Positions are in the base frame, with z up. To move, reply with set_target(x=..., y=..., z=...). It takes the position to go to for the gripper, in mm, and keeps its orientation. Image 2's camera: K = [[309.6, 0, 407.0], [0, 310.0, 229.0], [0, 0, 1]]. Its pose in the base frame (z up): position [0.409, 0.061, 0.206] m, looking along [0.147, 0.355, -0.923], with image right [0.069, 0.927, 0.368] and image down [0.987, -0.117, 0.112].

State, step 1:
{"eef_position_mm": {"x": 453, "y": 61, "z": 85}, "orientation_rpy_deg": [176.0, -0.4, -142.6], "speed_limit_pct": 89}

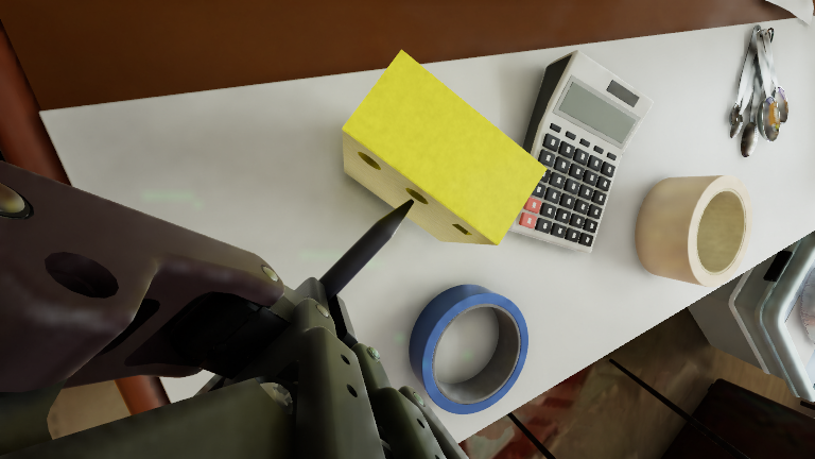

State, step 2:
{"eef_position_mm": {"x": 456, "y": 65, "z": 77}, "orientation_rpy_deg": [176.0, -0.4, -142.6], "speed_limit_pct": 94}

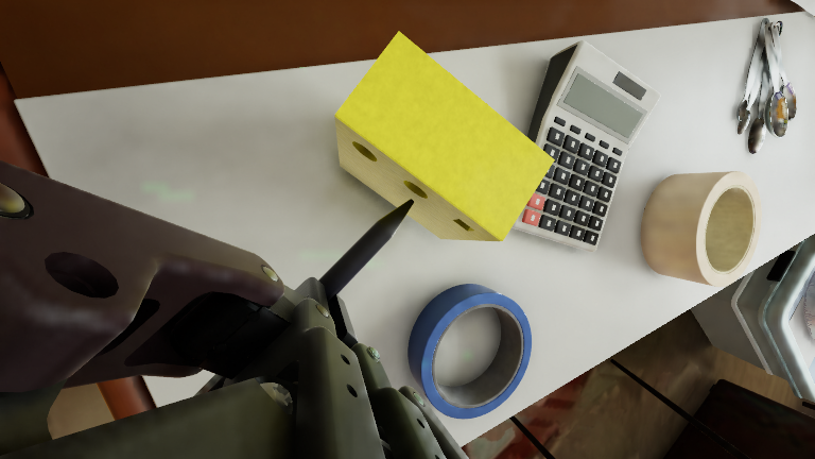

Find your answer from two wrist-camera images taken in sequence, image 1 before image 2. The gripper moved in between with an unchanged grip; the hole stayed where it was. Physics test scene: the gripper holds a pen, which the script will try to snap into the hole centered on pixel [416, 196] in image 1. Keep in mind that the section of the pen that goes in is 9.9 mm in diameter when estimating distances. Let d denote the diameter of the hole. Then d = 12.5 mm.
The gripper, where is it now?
{"x": 456, "y": 65, "z": 77}
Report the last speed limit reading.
94%
